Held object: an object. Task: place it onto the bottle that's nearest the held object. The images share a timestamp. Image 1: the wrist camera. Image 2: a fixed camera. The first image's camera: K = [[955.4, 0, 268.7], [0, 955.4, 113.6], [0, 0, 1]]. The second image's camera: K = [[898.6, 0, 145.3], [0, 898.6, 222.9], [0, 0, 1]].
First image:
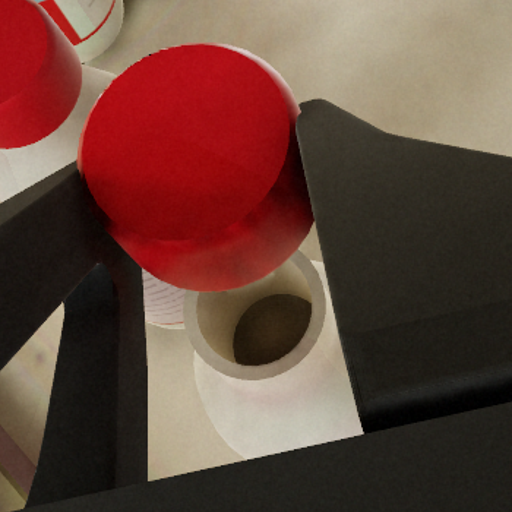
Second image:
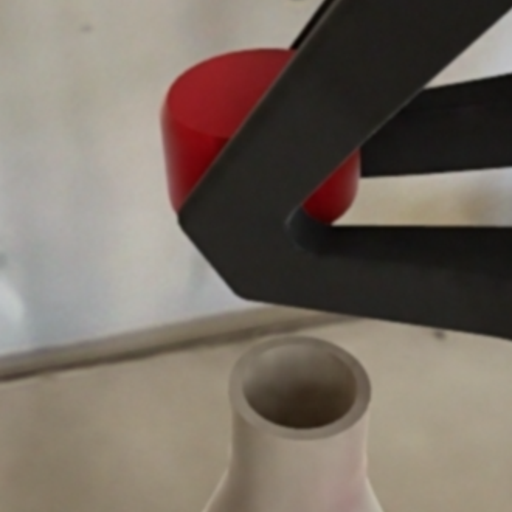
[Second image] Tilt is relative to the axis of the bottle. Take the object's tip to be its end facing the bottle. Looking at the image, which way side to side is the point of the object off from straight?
Right
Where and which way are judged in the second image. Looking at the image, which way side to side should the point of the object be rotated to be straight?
Left
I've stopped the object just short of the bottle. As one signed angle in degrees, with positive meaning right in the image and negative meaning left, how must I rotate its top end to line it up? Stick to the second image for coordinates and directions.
3°
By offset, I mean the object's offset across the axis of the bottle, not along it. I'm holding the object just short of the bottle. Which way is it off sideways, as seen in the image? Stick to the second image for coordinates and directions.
Left.
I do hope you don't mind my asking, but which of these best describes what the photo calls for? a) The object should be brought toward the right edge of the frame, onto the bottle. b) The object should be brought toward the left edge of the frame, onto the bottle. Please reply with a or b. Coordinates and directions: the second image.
a
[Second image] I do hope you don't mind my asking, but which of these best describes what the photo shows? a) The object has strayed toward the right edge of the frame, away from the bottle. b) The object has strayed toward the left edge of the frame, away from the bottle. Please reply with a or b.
b
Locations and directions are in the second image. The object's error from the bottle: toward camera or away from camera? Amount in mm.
Away from camera, 4 mm.
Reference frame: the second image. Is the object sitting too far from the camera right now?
Yes
